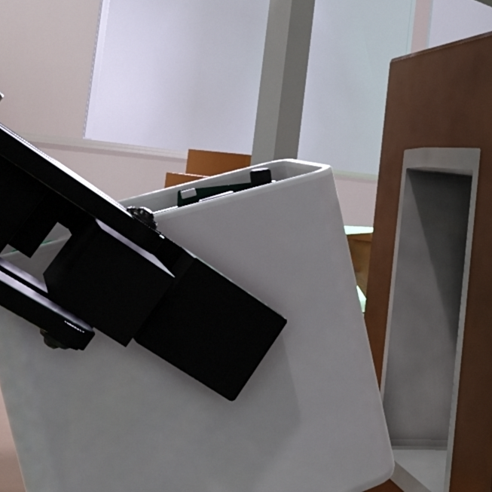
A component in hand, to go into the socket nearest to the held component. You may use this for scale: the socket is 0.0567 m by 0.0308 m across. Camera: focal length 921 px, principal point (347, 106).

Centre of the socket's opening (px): (422, 317)
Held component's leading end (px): (341, 306)
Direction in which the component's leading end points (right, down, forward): [0.91, -0.22, 0.36]
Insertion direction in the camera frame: [0.94, 0.13, 0.31]
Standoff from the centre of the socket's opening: 15.3 mm
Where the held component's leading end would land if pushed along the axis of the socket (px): (417, 311)
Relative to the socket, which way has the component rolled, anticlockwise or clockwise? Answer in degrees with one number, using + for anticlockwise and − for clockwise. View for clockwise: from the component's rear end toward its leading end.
-3
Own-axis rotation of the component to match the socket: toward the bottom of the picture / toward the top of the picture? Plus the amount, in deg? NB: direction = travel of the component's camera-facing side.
Up, 3°
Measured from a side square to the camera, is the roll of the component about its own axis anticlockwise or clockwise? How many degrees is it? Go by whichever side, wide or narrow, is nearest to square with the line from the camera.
Clockwise, 17°
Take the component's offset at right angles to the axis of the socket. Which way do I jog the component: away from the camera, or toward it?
toward
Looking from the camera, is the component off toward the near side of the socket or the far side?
Far side
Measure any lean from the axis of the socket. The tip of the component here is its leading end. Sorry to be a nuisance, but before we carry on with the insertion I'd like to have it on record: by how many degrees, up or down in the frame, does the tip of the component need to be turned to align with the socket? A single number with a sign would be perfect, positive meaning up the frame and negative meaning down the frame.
-20°
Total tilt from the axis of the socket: 20°
